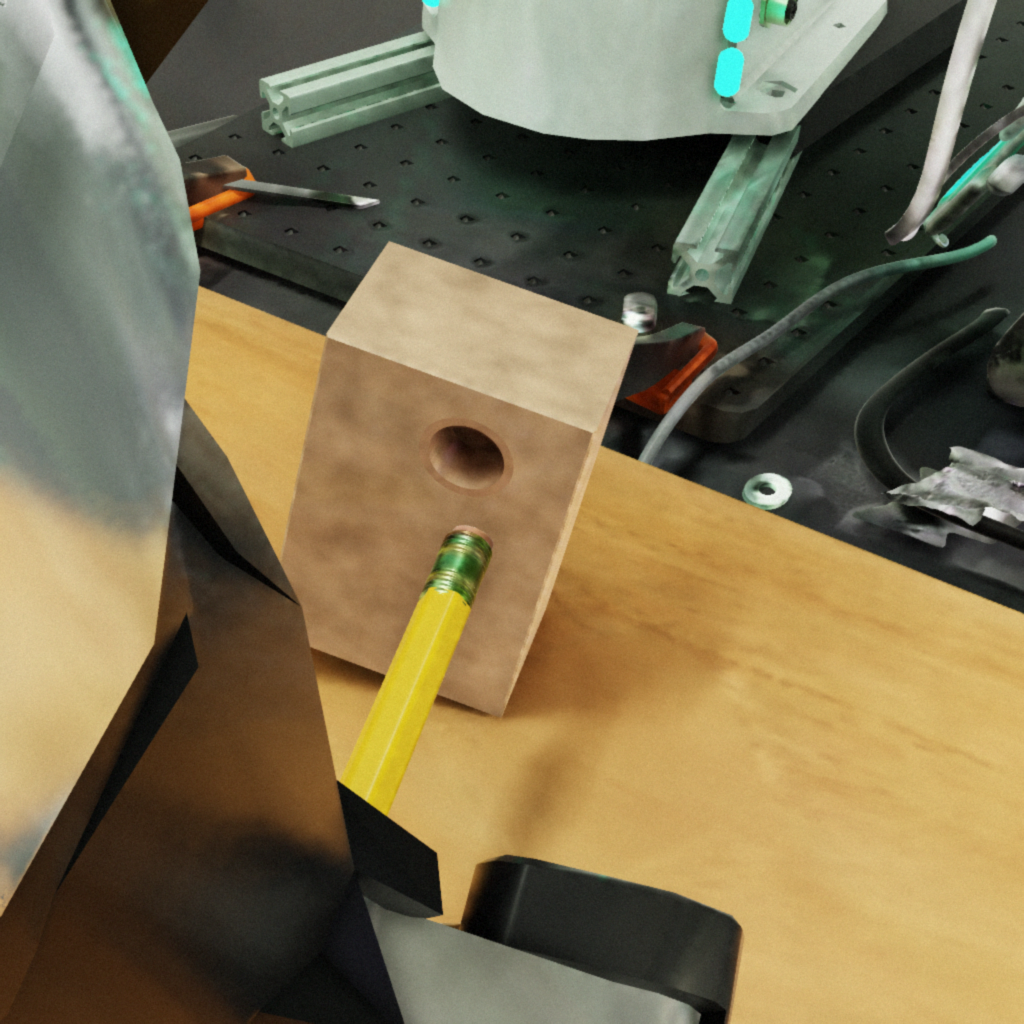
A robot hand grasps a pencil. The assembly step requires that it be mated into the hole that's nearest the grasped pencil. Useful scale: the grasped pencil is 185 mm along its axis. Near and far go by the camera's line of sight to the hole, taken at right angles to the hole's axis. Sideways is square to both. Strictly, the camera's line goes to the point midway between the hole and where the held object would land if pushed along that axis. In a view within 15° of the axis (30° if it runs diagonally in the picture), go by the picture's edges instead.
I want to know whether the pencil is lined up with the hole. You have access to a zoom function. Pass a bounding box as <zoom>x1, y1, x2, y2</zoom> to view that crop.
<zoom>300, 360, 590, 650</zoom>
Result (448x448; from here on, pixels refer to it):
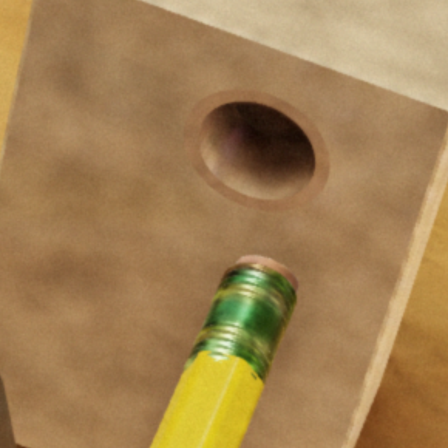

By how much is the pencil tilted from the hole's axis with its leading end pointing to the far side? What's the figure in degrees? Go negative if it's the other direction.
-4

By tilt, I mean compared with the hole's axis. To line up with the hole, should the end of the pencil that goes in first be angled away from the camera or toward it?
away

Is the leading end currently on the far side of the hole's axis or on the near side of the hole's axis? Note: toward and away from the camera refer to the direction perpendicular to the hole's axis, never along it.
far side

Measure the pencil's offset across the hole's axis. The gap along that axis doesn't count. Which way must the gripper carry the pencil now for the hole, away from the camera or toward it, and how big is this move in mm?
Toward the camera, 5.6 mm.

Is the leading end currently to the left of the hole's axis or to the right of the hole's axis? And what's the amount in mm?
right, 7.3 mm

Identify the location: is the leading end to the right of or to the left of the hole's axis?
right

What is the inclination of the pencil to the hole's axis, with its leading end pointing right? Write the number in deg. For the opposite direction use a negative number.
-2

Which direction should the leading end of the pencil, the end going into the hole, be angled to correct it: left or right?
right
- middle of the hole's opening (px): (256, 151)
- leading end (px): (269, 269)
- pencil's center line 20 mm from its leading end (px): (219, 389)
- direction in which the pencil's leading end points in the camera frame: [0.26, -0.64, 0.73]
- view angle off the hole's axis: 38°
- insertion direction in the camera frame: [0.26, -0.57, 0.78]
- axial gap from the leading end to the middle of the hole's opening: 10.9 mm
